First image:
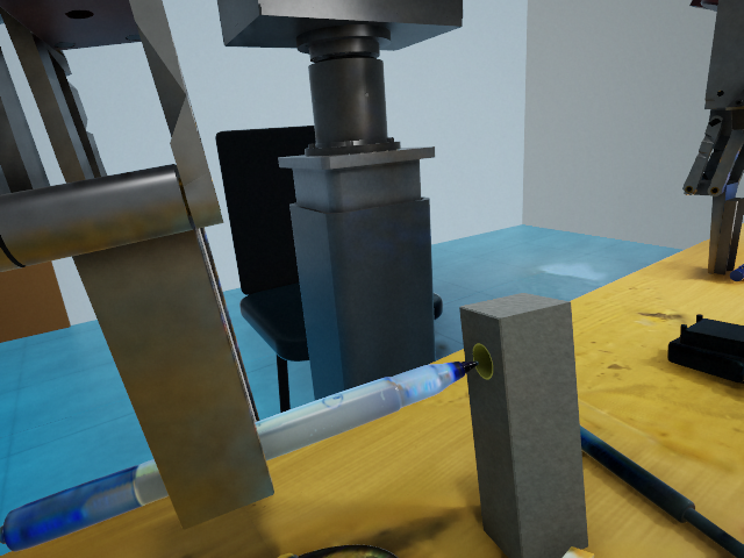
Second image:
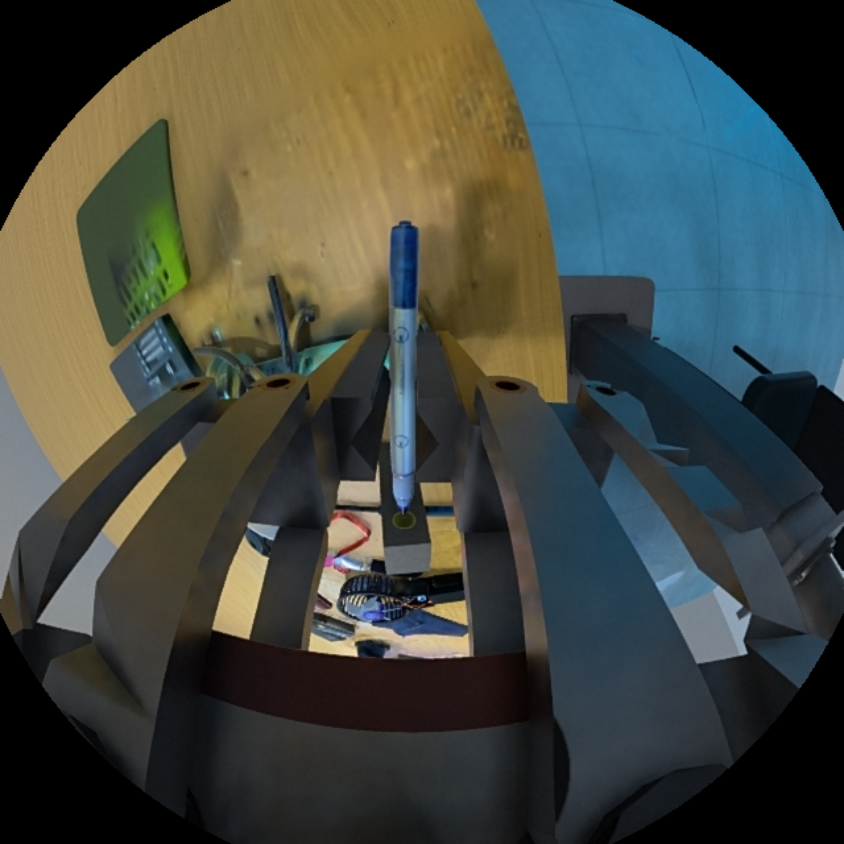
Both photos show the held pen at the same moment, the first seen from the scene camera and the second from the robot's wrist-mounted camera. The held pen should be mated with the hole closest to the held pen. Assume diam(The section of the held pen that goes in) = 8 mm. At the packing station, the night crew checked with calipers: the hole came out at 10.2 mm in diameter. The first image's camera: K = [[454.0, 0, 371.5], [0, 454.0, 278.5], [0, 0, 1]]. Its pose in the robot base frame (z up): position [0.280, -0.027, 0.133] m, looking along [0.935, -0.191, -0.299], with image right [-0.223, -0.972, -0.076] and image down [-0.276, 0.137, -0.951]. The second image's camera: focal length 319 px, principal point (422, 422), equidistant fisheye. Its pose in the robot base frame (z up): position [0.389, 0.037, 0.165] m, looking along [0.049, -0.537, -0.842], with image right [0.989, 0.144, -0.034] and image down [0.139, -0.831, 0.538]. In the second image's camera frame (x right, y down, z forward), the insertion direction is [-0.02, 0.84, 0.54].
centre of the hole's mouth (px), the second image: (404, 519)

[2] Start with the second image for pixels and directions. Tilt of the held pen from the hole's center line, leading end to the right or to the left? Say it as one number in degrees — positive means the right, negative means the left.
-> -1

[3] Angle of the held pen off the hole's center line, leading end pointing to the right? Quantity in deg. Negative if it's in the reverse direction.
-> -1
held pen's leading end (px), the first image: (478, 362)
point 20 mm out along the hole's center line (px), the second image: (403, 490)

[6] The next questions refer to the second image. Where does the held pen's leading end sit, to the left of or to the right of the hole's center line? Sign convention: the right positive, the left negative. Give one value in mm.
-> 0

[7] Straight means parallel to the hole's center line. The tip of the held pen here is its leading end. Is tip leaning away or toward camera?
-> toward
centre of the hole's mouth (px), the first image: (482, 361)
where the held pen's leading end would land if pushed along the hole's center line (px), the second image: (404, 519)
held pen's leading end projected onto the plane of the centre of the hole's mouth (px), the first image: (482, 361)
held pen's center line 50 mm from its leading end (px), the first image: (320, 420)
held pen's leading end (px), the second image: (404, 517)
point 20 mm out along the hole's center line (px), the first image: (423, 376)
